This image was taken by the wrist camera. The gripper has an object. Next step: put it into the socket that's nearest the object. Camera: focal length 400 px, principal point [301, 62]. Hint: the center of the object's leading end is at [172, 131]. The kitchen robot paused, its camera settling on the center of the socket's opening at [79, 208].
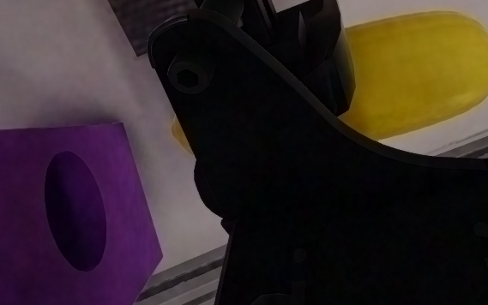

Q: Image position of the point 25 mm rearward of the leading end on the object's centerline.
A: [249, 111]
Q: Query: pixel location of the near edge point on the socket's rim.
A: [48, 223]
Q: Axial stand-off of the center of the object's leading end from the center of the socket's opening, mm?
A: 31.3 mm
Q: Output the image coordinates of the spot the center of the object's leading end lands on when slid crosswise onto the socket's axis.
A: [185, 170]
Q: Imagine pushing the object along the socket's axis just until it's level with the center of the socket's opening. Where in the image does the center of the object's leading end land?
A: [67, 167]
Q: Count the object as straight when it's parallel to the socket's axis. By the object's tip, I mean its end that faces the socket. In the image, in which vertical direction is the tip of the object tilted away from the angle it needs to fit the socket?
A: Up
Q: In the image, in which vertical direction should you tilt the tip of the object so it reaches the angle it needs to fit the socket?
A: Down
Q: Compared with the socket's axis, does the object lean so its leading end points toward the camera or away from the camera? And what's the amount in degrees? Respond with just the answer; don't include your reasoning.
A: 17 deg away
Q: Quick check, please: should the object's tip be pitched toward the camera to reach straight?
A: Yes
